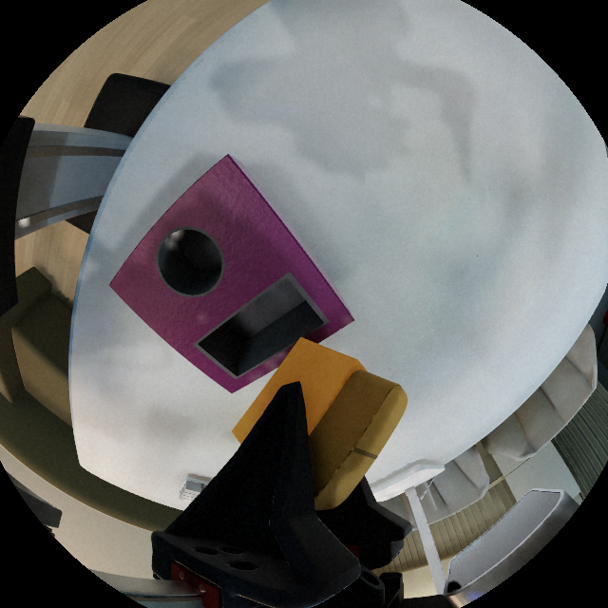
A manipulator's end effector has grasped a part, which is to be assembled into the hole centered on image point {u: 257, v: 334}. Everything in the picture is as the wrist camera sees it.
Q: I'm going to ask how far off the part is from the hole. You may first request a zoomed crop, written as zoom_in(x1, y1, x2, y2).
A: zoom_in(130, 180, 480, 530)
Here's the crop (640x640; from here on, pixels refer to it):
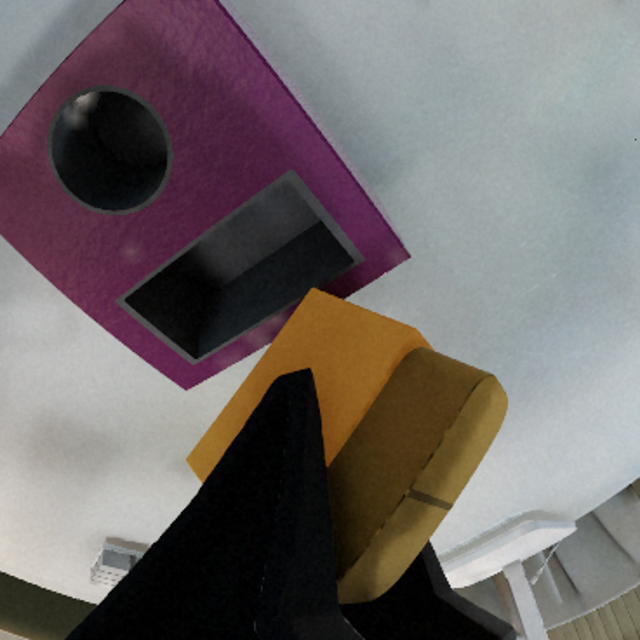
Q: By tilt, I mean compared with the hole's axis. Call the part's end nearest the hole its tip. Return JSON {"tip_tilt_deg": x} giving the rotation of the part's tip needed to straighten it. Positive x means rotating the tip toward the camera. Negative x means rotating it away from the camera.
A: {"tip_tilt_deg": 19.9}
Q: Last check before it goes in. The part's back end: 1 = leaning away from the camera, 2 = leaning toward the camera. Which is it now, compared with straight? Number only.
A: 2
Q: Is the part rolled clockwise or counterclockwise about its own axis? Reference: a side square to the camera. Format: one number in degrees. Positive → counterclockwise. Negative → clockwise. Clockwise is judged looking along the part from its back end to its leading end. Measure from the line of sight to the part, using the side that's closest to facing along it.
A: 4.3
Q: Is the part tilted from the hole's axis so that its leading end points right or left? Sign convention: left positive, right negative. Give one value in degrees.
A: 30.5
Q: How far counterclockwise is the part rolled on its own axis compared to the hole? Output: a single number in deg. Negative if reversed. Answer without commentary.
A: 1.5
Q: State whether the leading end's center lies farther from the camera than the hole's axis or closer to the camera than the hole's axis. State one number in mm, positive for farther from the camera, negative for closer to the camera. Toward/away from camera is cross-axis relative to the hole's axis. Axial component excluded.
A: 27
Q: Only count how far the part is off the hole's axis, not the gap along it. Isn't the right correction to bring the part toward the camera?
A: Yes
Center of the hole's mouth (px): (233, 282)
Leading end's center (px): (281, 396)
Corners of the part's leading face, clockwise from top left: (312, 286), (363, 336), (255, 487), (183, 460)
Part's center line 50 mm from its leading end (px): (408, 486)
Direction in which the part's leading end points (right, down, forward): [-0.62, -0.14, 0.77]
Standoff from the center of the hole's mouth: 21 mm
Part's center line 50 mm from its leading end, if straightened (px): (294, 556)
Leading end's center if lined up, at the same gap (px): (229, 330)
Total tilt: 35.9°
